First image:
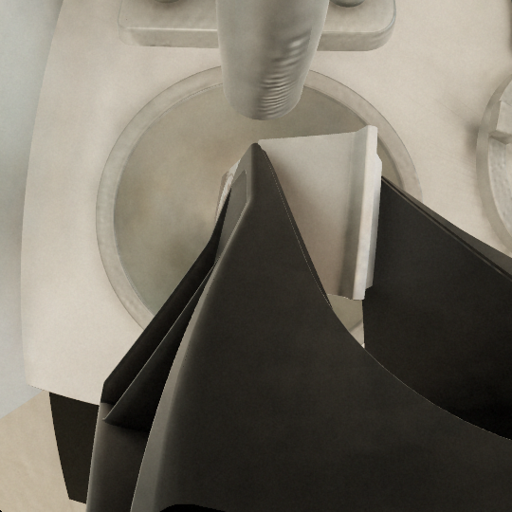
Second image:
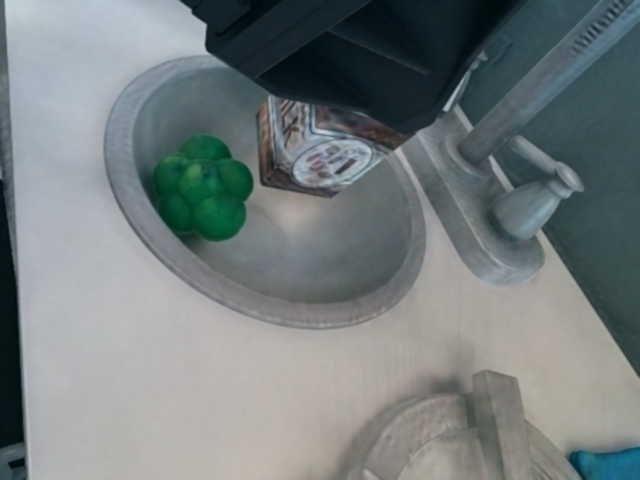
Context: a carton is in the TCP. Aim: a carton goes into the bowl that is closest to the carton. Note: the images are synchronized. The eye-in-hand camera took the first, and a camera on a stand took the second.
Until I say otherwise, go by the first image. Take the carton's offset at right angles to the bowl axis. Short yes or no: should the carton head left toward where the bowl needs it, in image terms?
No
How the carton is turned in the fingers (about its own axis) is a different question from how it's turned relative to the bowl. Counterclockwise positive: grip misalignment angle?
+3°
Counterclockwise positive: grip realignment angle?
-3°
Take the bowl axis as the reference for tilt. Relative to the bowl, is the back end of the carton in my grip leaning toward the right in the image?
Yes
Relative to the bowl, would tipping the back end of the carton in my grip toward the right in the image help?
No
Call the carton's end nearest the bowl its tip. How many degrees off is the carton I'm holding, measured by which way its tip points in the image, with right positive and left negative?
-12°
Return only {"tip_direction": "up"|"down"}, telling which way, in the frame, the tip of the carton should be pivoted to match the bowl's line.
{"tip_direction": "up"}
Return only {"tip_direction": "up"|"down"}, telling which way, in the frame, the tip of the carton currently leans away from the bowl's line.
{"tip_direction": "down"}
